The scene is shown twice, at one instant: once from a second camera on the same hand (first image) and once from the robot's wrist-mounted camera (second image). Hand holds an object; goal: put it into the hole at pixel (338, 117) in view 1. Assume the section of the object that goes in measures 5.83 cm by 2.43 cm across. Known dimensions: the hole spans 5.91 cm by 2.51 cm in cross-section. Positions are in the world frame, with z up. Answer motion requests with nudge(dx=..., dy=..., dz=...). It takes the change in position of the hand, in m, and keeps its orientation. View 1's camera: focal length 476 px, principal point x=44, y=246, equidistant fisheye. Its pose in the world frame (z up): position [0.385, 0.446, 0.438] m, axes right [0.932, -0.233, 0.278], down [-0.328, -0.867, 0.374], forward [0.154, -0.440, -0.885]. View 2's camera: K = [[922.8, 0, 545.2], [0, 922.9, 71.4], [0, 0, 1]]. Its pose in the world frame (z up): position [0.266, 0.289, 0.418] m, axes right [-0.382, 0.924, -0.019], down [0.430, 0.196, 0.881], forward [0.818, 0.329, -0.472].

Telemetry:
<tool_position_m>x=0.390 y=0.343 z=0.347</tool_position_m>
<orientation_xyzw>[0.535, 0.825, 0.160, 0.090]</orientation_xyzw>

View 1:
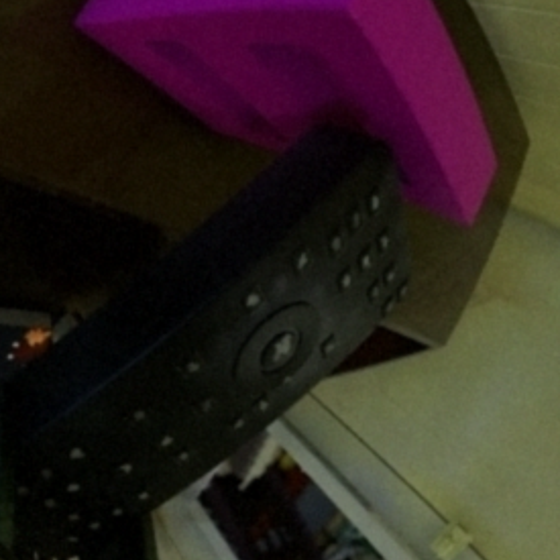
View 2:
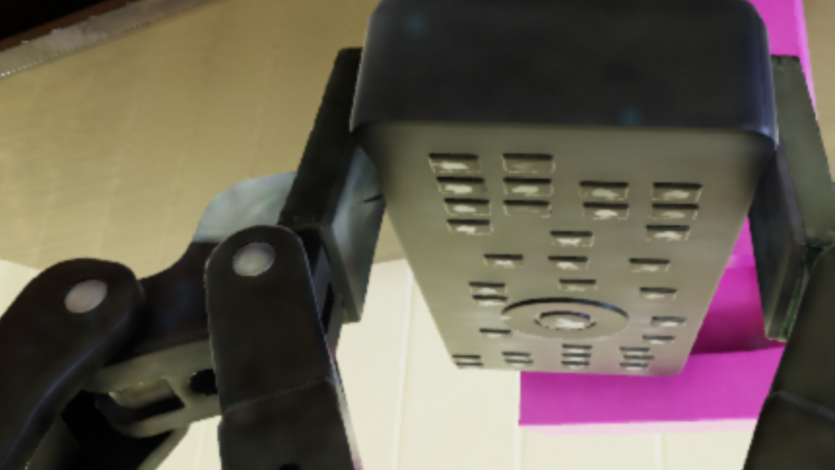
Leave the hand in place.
nudge(dx=0.000, dy=0.000, dz=0.000)
